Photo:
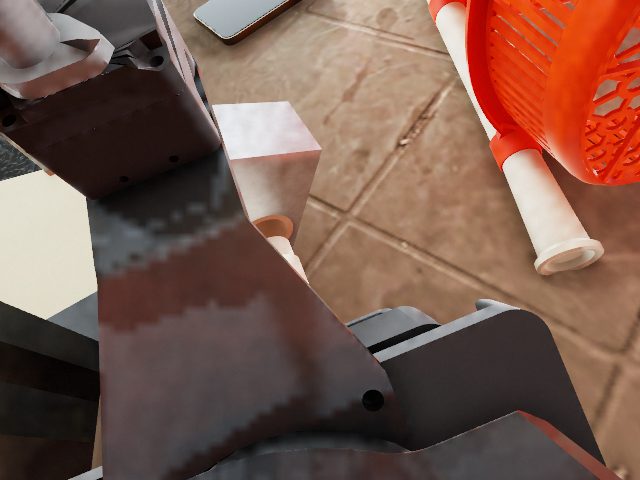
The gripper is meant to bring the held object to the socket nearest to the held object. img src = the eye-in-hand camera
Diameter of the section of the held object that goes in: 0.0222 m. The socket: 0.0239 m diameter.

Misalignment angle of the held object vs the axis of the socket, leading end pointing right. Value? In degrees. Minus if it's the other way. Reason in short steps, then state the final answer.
Leading end at (268, 246)
10 mm back along its center line: (275, 265)
If it were straight, that would be at (277, 263)
The difference has a component of 2.6 px left
At about 2.23 px/mm, that's 2.6 / 2.23 = 1.2 mm
Its tail end leans asin(1.2 / 10) = 7° that way, so its leading end points right
So: 7
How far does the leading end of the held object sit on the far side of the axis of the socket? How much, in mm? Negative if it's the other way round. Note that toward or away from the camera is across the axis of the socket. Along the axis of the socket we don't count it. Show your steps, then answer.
Leading end at (268, 246), socket at (264, 236)
Gap along the axis ≈ 8.1 mm
Pushed straight in, it lands at (262, 234)
Its miss has a component of 3.5 px to the near side
Scale that way ≈ 1.22 px/mm
Offset = 3.5 / 1.22 = 2.9 mm
So: -2.9
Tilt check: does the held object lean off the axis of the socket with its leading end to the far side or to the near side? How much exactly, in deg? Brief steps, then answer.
Leading end at (268, 246)
10 mm back along its center line: (275, 265)
If it were straight, that would be at (277, 263)
The difference has a component of 1.4 px to the far side
At about 1.14 px/mm, that's 1.4 / 1.14 = 1.2 mm
Its tail end leans asin(1.2 / 10) = 7° that way, so its leading end points to the near side
So: 7° to the near side
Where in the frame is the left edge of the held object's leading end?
(249, 254)
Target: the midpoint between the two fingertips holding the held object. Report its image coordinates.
(319, 387)
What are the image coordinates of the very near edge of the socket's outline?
(257, 223)
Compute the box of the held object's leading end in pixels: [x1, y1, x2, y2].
[248, 235, 288, 257]
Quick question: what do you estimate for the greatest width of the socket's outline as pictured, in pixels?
50
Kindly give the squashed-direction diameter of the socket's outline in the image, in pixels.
29
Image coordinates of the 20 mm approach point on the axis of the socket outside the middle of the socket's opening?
(280, 269)
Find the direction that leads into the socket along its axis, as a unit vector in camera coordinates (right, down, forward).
[-0.44, -0.74, 0.51]
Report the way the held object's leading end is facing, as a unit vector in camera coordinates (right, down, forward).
[-0.35, -0.84, 0.42]
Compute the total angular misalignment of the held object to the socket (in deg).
10
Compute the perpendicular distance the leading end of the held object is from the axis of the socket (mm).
2.9
